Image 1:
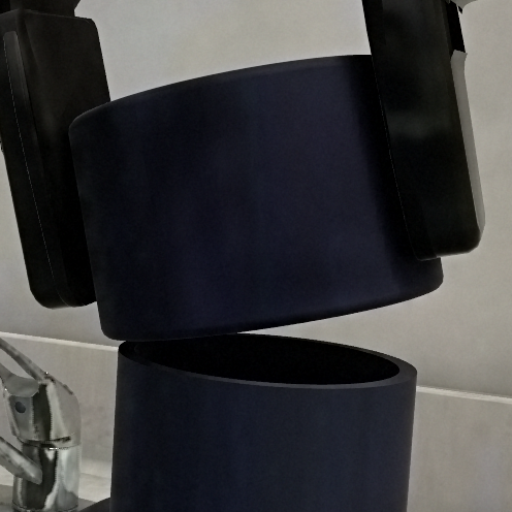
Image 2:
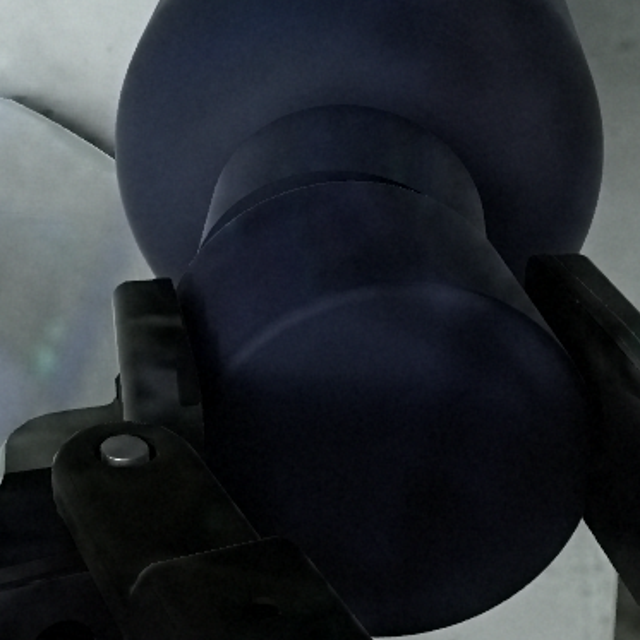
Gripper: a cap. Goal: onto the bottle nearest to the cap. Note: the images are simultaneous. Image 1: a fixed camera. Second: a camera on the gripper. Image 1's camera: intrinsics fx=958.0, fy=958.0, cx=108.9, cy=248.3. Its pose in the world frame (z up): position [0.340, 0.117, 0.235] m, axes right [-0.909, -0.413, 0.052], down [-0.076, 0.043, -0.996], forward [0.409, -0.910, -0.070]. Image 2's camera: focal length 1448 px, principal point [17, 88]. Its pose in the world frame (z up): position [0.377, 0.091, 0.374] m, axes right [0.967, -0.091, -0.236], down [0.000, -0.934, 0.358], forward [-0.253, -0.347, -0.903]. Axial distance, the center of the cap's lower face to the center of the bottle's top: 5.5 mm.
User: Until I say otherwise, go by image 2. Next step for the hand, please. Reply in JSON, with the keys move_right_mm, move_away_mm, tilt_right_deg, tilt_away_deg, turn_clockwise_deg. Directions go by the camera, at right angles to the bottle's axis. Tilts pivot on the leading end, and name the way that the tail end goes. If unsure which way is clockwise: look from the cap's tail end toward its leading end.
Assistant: {"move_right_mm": -0.3, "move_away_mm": -1.7, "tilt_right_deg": -13, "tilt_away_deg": 3, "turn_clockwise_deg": 0}
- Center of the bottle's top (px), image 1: [264, 356]
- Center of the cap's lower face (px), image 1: [269, 310]
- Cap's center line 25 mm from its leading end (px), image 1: [236, 114]
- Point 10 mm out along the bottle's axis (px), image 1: [269, 276]
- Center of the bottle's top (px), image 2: [338, 305]
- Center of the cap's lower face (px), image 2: [338, 341]
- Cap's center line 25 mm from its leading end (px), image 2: [386, 459]
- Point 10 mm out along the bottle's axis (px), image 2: [335, 347]
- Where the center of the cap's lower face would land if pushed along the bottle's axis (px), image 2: [340, 318]
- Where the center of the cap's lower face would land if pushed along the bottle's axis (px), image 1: [266, 354]

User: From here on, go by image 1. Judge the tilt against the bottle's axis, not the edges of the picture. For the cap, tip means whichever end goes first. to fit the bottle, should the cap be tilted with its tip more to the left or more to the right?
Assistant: left
